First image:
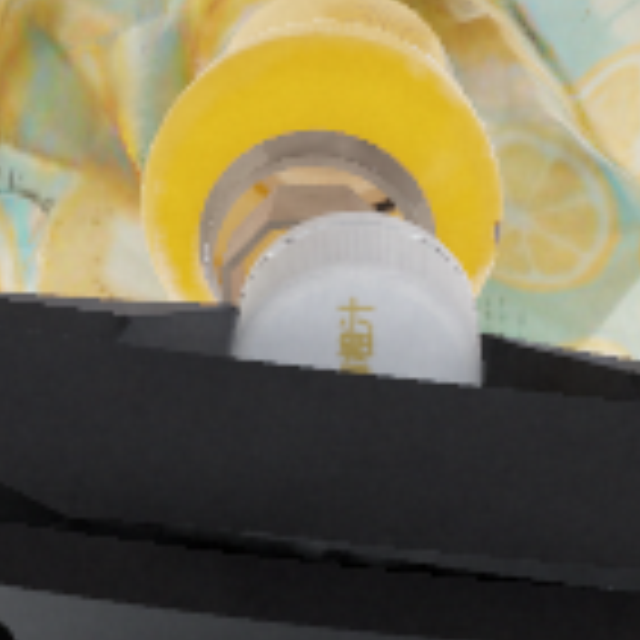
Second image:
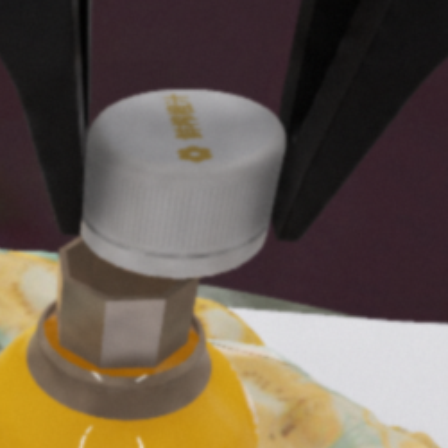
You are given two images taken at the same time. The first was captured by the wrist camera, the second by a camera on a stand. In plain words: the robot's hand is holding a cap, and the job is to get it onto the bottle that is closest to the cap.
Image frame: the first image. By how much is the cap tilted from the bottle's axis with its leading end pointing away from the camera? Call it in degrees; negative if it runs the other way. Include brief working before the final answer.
If it were straight, the cap would be seen about 23° from end-on
It's seen about 24° from end-on
Its tail end leans 24 - 23 = 1° away from the camera, so its leading end points toward the camera
Final answer: -1
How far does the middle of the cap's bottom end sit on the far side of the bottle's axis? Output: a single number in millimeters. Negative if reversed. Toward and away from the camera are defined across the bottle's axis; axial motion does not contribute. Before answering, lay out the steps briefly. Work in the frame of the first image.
The first image: leading end at [357, 322], bottle at [309, 302]
The second image: leading end at [169, 226], bottle at [126, 261]
Let g be the gap along the axis, d the offset away from the first image's camera, and s the offset to the right in the first image
s ≈ 6.6 mm
In the first image it looks 1.8 mm out along the axis: 0.37 g + 0.93 d - 0.05 s = 1.8
In the second image it looks 6.7 mm out along the axis: 0.83 g - 0.56 d + 0.04 s = 6.7
Solving: g = 7.3 mm, d = -0.6 mm
Final answer: -0.6
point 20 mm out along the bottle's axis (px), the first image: [302, 362]
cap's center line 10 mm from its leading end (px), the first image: [356, 354]
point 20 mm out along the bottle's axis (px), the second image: [137, 163]
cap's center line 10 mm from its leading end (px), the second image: [176, 176]
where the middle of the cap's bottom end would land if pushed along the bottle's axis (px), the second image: [163, 260]
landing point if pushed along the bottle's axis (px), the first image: [358, 302]
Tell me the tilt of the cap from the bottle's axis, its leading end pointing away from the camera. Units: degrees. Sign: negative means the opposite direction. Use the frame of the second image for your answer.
+1
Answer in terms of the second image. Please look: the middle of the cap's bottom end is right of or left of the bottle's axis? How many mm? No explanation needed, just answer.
6.5 mm right
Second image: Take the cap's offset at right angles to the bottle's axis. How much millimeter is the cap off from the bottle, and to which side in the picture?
6.5 mm to the right
